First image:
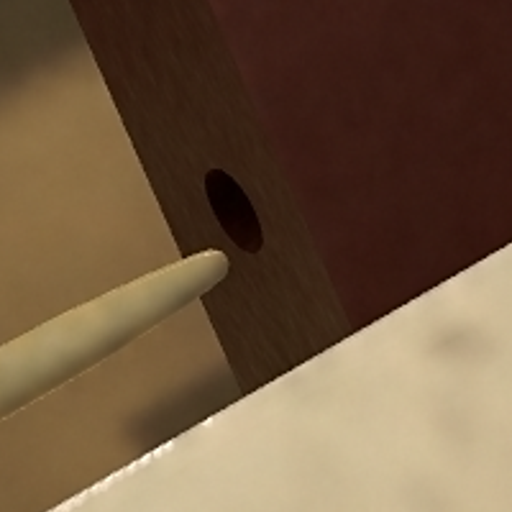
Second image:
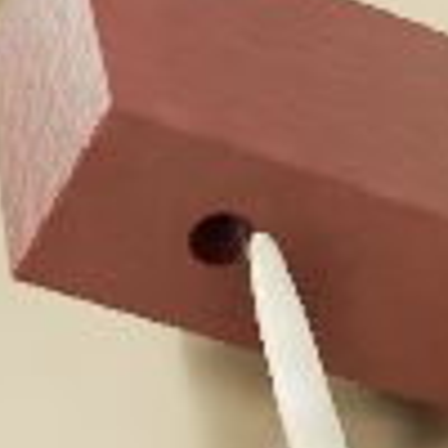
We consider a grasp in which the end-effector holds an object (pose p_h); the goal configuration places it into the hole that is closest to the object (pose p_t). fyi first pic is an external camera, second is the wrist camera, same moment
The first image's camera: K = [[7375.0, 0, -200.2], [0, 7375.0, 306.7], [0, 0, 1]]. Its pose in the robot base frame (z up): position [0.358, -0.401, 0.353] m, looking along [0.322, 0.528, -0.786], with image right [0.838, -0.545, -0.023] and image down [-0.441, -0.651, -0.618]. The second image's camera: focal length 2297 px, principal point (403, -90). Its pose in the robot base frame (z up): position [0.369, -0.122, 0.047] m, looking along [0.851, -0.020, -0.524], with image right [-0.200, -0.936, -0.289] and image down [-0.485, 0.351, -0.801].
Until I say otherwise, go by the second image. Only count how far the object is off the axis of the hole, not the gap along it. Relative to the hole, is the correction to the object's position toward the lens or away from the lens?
Away from the lens

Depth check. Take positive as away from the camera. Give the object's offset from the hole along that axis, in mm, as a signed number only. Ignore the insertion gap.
-2.1

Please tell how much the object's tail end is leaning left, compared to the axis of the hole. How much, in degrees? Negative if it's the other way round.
0

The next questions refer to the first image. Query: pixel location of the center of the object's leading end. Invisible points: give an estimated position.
(224, 259)

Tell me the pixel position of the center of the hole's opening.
(233, 211)

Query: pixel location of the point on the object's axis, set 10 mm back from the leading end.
(125, 314)

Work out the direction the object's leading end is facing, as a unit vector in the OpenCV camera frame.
[0.83, -0.45, 0.34]

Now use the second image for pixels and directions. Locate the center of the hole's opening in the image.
(221, 239)

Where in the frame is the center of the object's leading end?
(259, 238)

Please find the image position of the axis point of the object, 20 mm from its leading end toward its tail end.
(289, 345)

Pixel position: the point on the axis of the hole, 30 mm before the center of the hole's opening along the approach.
(264, 403)

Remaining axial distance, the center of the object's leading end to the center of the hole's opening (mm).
4.5 mm

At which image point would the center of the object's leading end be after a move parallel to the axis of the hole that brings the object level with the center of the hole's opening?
(253, 216)

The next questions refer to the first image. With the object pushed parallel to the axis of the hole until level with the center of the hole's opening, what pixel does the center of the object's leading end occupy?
(267, 234)

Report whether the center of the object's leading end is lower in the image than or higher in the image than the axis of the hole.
lower

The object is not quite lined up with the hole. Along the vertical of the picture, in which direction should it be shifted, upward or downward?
Upward

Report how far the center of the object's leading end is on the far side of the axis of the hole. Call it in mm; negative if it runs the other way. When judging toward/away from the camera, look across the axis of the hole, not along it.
-3.7

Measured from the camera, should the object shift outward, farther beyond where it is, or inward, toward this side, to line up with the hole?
Outward
